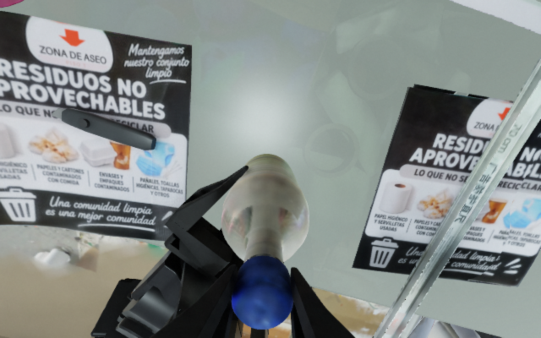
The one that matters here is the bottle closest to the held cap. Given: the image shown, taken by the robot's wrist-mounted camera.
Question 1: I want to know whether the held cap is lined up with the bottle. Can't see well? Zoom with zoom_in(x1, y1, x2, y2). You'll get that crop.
zoom_in(220, 220, 320, 320)
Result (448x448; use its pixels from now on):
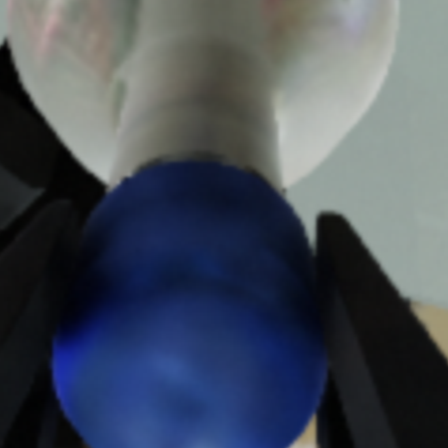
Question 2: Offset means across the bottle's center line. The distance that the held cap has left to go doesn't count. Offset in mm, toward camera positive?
2 mm
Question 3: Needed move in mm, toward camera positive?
-2 mm
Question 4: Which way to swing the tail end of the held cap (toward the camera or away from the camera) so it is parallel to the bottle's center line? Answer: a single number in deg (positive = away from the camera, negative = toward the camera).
5.9
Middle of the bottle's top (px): (194, 230)
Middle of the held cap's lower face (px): (194, 268)
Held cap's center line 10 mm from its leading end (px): (190, 339)
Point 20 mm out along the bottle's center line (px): (188, 382)
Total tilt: 6.0 degrees
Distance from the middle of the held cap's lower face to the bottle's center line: 2 mm
